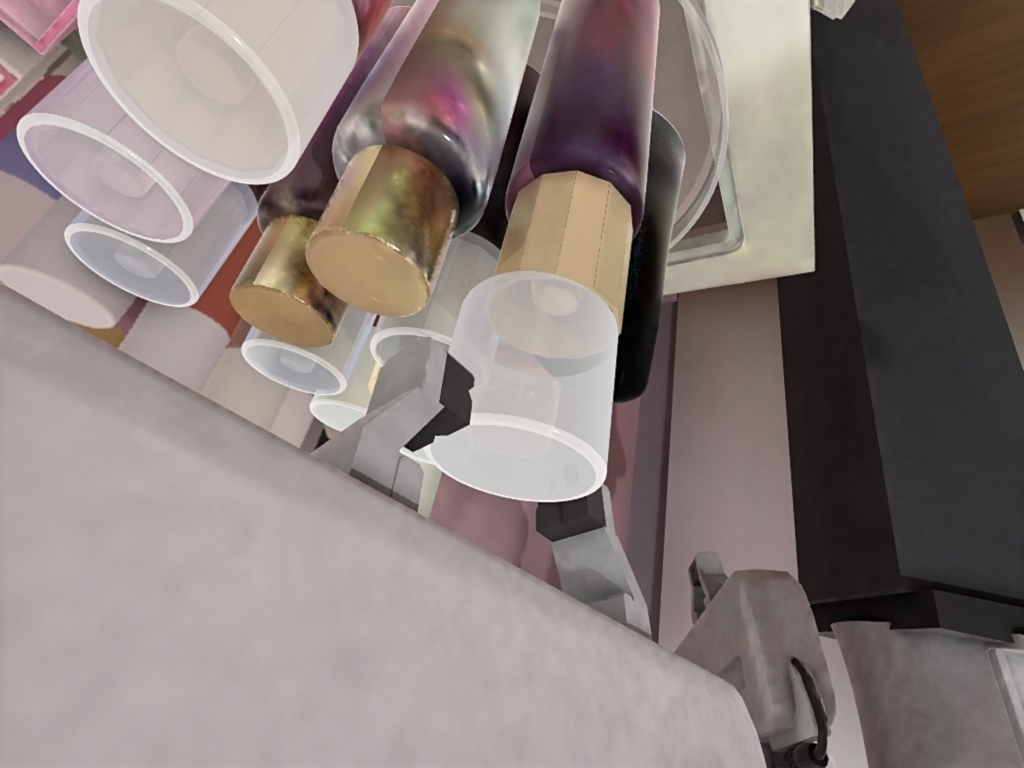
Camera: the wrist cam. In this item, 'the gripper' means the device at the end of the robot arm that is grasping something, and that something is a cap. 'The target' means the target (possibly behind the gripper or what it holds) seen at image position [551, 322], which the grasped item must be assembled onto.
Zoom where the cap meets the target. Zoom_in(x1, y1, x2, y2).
zoom_in(390, 220, 690, 520)
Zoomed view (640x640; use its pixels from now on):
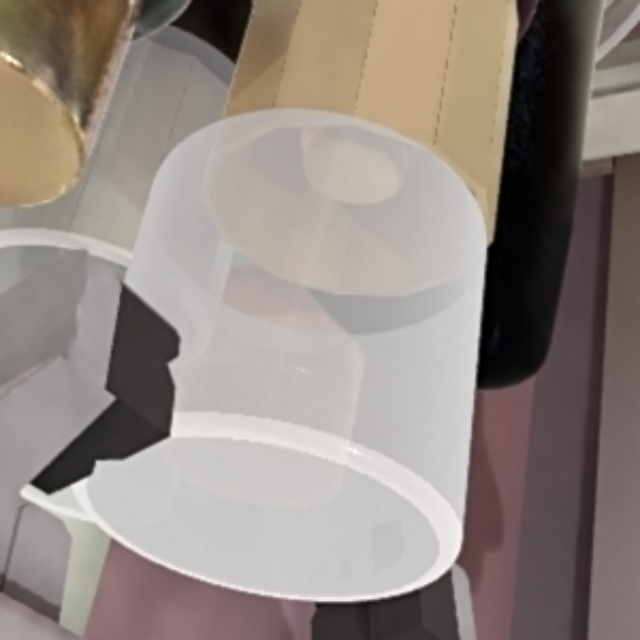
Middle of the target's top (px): (343, 217)
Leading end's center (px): (315, 235)
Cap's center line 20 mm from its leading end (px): (292, 348)
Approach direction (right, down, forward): [0.20, -0.86, 0.46]
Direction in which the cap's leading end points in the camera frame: [0.18, -0.82, 0.54]
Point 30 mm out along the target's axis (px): (307, 399)
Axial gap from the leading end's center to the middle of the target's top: 3.8 mm
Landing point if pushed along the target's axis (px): (319, 214)
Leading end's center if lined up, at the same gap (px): (339, 239)
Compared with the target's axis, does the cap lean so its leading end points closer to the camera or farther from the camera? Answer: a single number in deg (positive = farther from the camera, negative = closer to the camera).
+5
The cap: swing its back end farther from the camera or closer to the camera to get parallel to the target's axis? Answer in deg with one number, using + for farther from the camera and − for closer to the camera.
+5
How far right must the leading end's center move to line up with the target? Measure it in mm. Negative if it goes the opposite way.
+3.6
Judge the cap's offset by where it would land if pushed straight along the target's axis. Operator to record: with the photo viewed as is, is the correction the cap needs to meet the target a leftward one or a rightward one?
Rightward
